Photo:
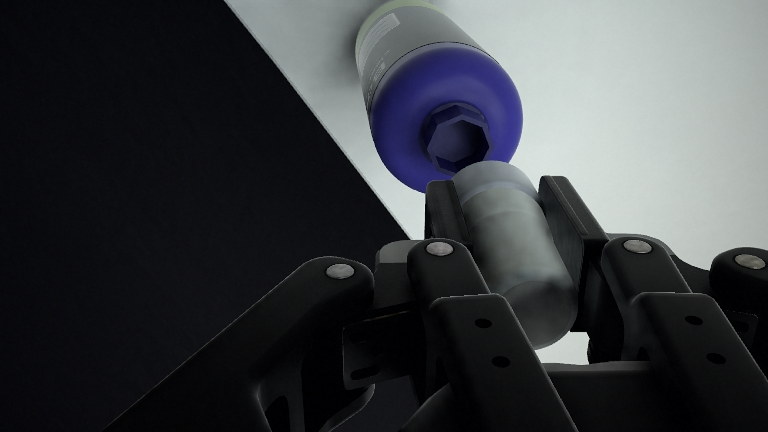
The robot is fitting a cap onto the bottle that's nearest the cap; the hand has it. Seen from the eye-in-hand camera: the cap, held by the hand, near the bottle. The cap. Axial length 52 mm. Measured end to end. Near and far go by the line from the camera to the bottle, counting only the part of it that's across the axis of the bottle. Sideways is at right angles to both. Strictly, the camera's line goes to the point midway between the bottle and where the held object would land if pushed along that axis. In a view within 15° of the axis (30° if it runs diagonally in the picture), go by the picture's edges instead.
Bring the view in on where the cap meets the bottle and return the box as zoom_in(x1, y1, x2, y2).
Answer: zoom_in(360, 60, 650, 350)
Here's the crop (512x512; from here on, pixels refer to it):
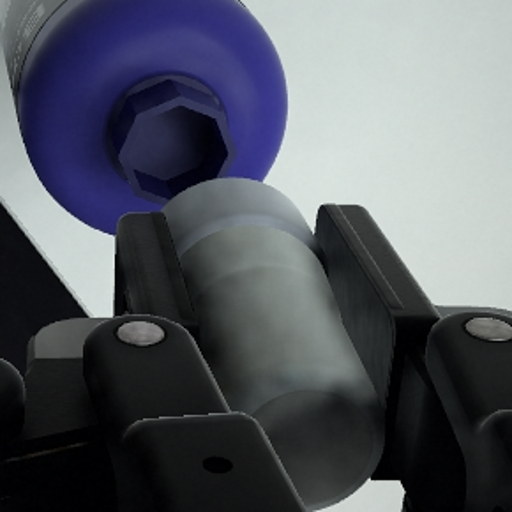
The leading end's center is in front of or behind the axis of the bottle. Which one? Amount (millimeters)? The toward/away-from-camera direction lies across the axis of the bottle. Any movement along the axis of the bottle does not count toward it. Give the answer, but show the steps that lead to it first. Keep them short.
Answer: Leading end at (225, 256), bottle at (178, 153)
Gap along the axis ≈ 29.6 mm
Pushed straight on, it lands at (187, 186)
Its miss has a component of 33.6 px away from the viewer
Scale that way ≈ 5.55 px/mm
Offset = 33.6 / 5.55 = 6.1 mm
So: 6.1 mm behind
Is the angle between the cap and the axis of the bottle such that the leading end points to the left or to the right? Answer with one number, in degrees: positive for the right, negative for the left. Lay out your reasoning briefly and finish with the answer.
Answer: Leading end at (225, 256)
50 mm back along its center line: (301, 442)
If it were straight, that would be at (323, 436)
The difference has a component of 22.3 px to the left
At about 9.23 px/mm, that's 22.3 / 9.23 = 2.4 mm
Its back end leans asin(2.4 / 50) = 3° that way, so its leading end points to the right
So: +3
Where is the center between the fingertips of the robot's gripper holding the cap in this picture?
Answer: (234, 270)
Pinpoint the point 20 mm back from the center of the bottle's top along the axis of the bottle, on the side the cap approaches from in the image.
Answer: (201, 195)
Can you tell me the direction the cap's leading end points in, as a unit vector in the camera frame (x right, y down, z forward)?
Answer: [-0.03, -0.42, 0.91]
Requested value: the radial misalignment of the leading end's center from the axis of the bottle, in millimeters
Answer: 6.2
